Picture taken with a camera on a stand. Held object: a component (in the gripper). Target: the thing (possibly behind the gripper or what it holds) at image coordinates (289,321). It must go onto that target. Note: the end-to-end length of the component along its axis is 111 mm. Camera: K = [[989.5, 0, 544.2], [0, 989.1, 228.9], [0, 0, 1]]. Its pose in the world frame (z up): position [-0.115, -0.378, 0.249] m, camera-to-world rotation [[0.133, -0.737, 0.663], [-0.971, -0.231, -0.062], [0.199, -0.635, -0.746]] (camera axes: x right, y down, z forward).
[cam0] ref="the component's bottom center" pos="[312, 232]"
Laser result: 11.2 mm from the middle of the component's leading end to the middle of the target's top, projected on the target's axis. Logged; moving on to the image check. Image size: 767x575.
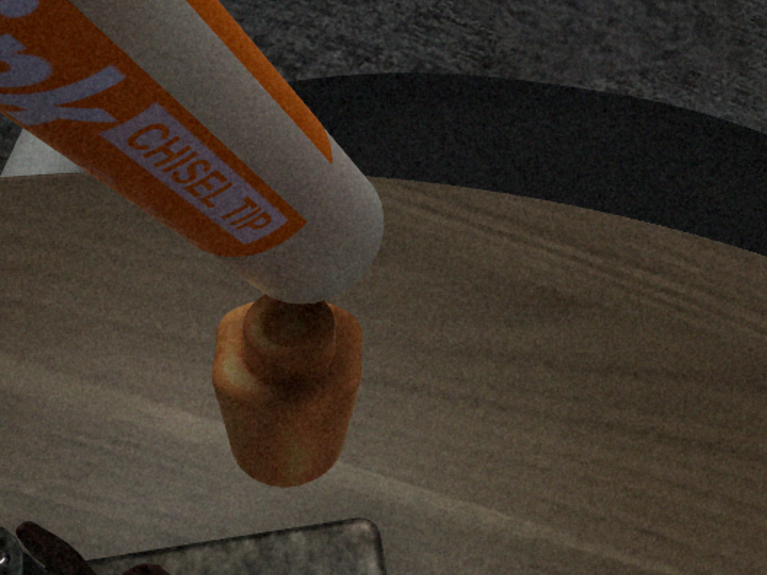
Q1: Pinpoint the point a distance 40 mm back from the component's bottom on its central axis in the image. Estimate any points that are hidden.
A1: [112, 51]

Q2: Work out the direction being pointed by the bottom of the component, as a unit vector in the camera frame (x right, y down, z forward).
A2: [0.18, 0.36, 0.92]

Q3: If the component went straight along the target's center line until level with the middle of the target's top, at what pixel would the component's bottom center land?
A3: [310, 289]

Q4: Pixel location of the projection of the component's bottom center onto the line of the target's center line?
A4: [290, 265]

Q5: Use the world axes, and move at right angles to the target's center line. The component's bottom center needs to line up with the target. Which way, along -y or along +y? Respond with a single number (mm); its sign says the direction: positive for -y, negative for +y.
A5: -0.9

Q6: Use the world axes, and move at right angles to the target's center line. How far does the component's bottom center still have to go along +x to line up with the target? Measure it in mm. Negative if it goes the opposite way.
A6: -5.3

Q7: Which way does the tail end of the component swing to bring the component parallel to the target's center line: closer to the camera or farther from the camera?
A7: Farther

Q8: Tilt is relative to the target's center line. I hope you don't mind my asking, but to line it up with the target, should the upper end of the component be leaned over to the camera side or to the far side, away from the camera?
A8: Far side

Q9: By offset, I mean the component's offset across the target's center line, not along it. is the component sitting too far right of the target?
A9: yes

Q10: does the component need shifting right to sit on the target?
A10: no

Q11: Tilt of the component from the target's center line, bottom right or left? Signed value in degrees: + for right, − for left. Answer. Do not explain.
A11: 24

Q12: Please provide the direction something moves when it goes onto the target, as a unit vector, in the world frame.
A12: [0.00, 0.00, -1.00]

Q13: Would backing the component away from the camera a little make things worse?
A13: Yes

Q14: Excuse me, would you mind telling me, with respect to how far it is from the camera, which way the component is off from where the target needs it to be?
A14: Too far from the camera

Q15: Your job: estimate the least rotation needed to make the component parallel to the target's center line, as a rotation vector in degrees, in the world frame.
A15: [19, 22, 0]

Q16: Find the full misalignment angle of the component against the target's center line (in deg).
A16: 29°
